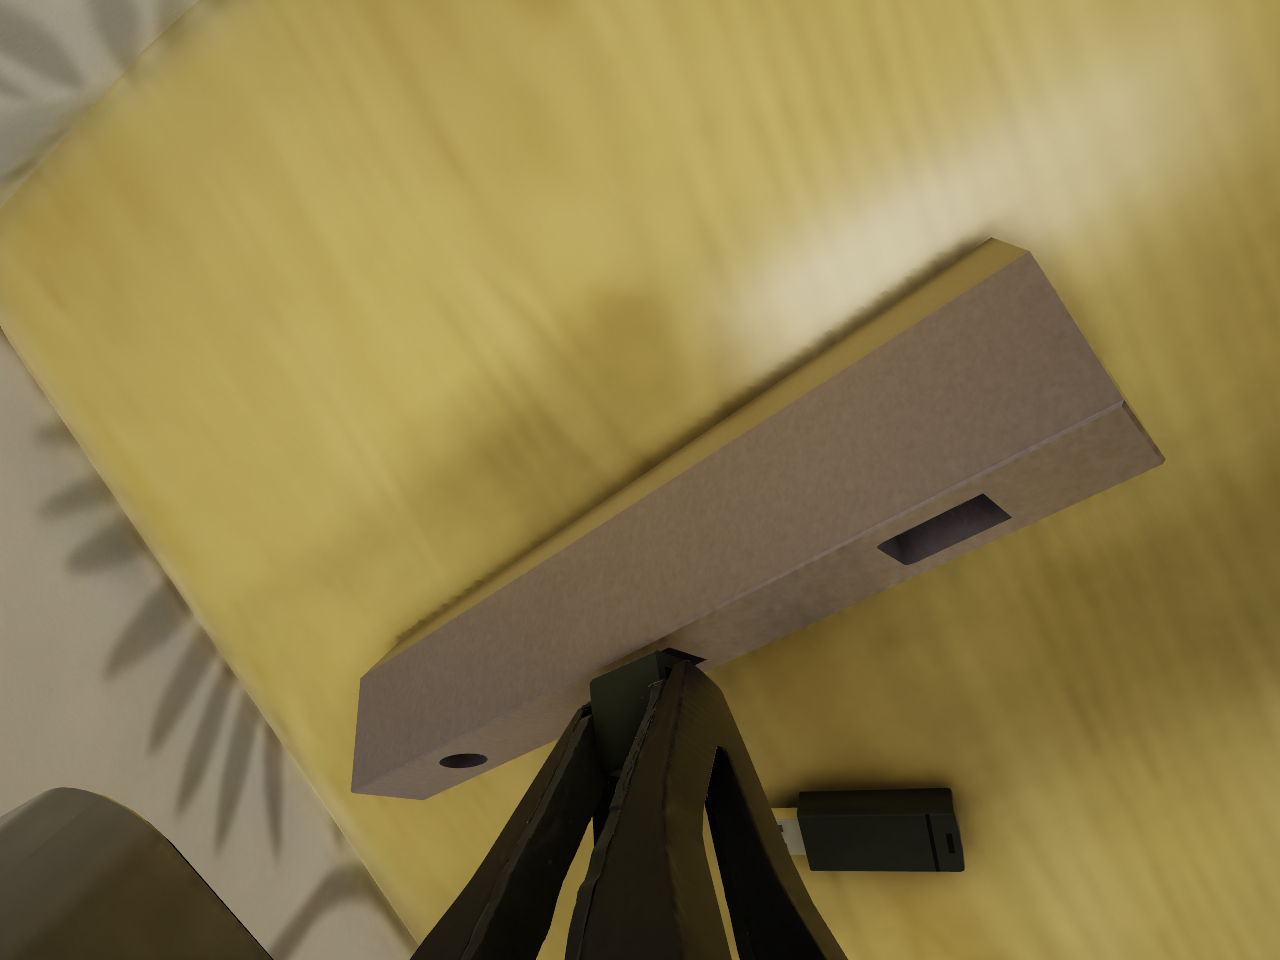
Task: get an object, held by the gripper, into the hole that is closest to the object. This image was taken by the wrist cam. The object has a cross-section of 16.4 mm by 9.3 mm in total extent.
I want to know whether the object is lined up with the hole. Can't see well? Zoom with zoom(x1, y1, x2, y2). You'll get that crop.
zoom(540, 530, 810, 800)
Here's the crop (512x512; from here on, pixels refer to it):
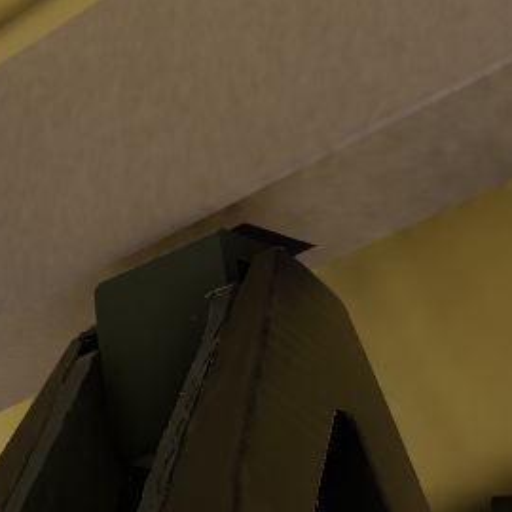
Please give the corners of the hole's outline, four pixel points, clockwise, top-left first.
[116, 285], [244, 222], [316, 245], [189, 304]
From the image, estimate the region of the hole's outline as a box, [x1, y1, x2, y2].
[116, 222, 316, 304]
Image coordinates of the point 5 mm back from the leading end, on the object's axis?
[188, 314]
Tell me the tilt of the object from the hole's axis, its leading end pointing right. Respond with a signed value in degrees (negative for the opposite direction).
-1.2
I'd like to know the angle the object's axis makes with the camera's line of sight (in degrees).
69.3°
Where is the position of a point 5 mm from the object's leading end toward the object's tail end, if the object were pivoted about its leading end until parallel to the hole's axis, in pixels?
[187, 314]
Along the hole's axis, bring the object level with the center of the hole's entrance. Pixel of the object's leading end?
[177, 233]
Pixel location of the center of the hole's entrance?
[215, 265]
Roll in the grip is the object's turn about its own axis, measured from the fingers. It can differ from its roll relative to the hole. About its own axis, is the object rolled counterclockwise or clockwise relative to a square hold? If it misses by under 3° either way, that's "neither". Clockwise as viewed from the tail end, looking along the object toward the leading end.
neither
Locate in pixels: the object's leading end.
[181, 265]
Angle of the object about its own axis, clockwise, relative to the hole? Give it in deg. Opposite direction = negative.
5.4
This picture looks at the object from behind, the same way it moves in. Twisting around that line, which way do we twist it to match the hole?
Counterclockwise.
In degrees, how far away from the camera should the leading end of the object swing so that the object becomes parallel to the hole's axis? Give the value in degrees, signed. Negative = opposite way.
0.8
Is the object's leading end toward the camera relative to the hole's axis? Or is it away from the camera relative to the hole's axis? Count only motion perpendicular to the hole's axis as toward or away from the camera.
Toward
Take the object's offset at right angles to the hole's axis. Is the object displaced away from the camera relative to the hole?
No
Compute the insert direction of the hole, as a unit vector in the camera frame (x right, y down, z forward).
[-0.12, -0.81, 0.57]
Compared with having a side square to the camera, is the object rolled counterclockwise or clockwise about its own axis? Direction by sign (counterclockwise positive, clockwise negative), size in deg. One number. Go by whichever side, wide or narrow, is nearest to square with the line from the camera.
35.3
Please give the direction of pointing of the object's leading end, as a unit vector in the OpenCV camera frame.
[-0.15, -0.81, 0.56]
